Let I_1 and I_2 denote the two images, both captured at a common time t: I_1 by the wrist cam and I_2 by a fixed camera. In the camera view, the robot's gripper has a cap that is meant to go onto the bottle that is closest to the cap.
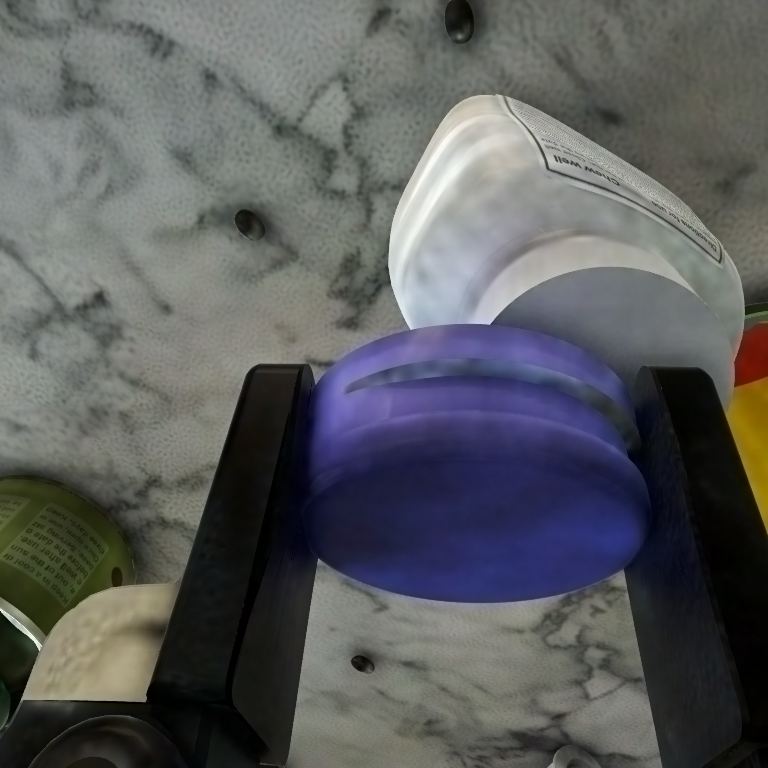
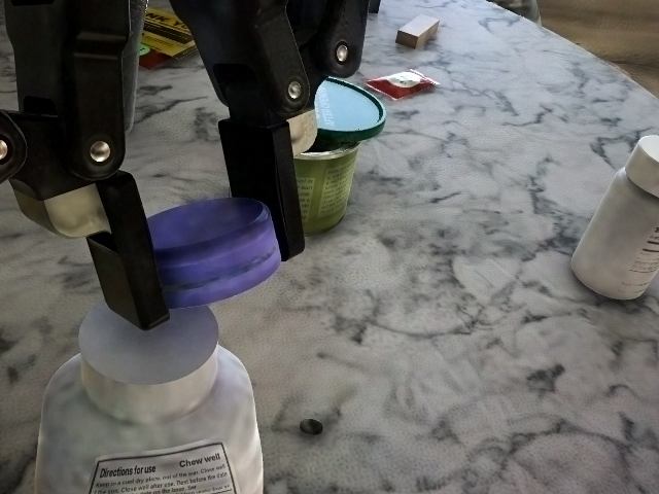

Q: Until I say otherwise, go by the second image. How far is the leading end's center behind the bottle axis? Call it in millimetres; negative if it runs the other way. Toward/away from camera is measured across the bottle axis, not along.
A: 9.7

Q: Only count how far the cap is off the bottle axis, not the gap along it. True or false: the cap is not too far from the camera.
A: False

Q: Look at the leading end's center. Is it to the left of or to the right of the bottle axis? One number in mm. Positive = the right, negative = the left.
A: 14.4

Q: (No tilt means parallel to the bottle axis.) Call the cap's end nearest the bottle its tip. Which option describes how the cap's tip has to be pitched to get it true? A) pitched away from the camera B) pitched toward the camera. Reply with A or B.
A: A

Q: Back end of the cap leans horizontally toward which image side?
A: Left

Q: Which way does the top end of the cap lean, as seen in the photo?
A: Left
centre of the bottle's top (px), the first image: (596, 393)
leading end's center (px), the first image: (466, 430)
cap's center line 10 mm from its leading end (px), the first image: (467, 504)
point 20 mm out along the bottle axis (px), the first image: (625, 477)
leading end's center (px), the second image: (208, 274)
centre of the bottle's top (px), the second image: (150, 331)
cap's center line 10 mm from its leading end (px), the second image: (198, 239)
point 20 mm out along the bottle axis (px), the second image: (149, 274)
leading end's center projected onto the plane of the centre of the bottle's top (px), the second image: (206, 304)
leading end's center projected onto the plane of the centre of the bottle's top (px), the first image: (468, 387)

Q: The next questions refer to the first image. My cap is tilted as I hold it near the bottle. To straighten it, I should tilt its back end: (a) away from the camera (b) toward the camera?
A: b

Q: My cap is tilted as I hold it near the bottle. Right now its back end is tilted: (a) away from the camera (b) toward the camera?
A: a
